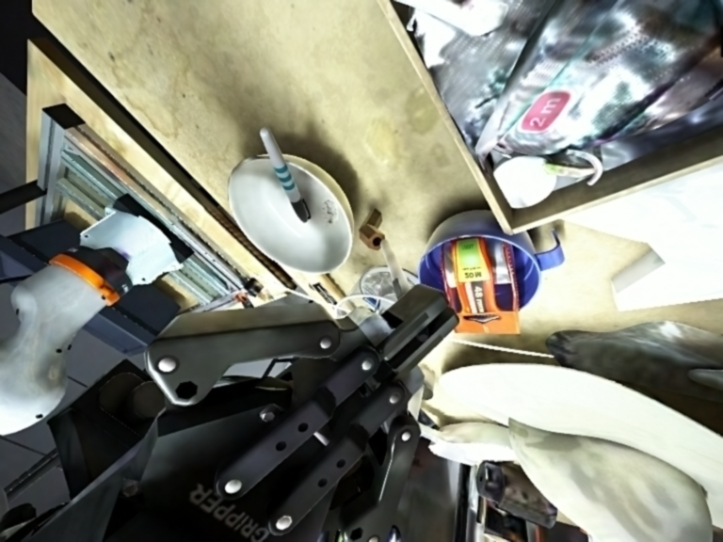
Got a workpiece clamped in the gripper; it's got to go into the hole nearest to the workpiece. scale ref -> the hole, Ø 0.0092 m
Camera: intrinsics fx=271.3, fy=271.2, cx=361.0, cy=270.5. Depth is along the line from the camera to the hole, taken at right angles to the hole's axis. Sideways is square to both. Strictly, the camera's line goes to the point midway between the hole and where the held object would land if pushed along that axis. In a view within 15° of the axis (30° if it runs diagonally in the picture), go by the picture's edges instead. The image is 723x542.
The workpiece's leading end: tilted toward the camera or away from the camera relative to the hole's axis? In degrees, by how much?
away, 18 deg
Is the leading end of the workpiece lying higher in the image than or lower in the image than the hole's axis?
higher
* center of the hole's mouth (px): (377, 241)
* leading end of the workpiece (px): (384, 243)
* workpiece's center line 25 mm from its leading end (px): (388, 252)
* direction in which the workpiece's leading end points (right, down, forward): [-0.03, -0.37, 0.93]
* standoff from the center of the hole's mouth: 13.7 mm
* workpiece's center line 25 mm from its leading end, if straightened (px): (397, 254)
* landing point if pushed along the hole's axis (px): (378, 238)
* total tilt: 20 deg
